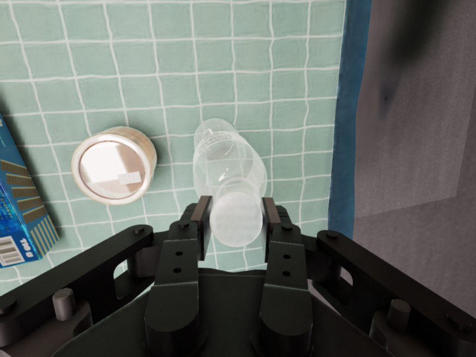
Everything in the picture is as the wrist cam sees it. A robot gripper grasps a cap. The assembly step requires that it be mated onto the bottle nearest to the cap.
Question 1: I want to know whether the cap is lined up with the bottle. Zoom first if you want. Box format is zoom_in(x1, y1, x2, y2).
zoom_in(200, 180, 300, 280)
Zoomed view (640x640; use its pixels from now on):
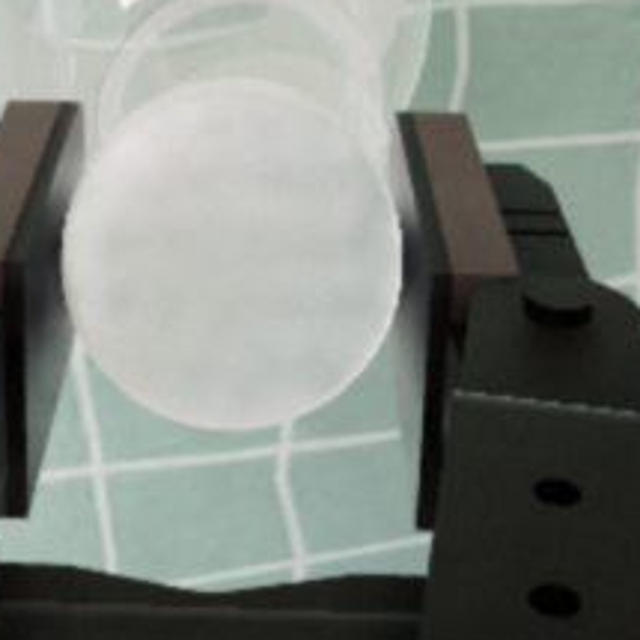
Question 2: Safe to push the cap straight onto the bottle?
Not yet. Swing the cap's back end 3° right and 20° away from the camera, pivoting on its leading end. Move the cap 4.7 mm right and 0.9 mm towards the camera. Then push it straight on.
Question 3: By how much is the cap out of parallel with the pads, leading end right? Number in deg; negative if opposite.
-1
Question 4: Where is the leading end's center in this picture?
[233, 235]
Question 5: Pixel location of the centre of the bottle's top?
[263, 173]
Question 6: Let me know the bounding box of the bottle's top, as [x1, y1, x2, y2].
[132, 51, 391, 289]
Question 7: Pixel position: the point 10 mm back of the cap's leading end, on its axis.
[232, 255]
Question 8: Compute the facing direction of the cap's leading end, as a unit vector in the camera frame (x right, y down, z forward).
[0.00, -0.03, 1.00]
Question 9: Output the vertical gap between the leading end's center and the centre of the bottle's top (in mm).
8.0
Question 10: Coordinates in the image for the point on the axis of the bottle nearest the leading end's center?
[277, 210]
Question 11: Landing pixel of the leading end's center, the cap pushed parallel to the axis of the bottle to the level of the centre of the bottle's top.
[220, 197]
